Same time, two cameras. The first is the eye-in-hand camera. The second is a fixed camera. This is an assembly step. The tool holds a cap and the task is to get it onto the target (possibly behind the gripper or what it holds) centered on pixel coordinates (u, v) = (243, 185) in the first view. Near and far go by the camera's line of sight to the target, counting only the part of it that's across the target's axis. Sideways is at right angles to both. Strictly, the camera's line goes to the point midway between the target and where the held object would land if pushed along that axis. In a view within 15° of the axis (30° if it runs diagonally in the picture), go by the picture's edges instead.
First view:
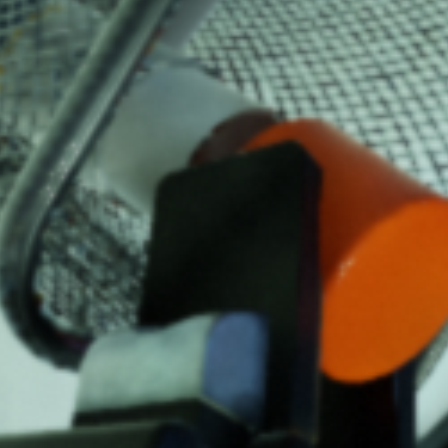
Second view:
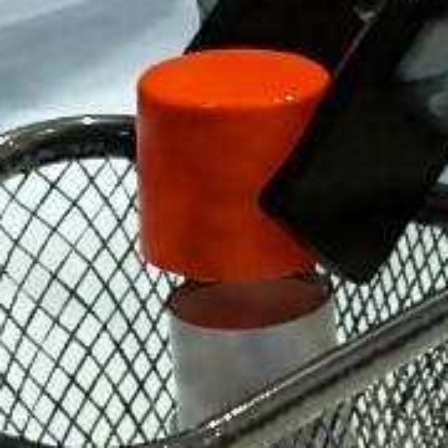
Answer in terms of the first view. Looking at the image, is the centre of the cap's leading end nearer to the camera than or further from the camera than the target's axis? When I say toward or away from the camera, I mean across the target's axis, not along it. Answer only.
Further
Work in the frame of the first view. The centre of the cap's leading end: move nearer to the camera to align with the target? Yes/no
Yes
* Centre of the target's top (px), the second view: (249, 294)
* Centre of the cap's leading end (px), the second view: (235, 247)
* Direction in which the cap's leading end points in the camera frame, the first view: [-0.53, -0.37, 0.77]
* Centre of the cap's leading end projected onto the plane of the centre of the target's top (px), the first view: (250, 186)
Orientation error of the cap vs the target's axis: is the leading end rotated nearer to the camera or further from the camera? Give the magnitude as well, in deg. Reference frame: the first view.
1° further
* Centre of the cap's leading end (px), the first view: (281, 205)
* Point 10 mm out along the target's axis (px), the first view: (287, 212)
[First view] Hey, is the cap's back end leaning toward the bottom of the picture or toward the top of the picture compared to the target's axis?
Down
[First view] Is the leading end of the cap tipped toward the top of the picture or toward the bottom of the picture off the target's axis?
Up
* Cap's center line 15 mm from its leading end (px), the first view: (349, 256)
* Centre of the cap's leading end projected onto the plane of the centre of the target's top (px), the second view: (239, 293)
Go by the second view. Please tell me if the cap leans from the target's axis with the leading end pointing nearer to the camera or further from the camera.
Nearer
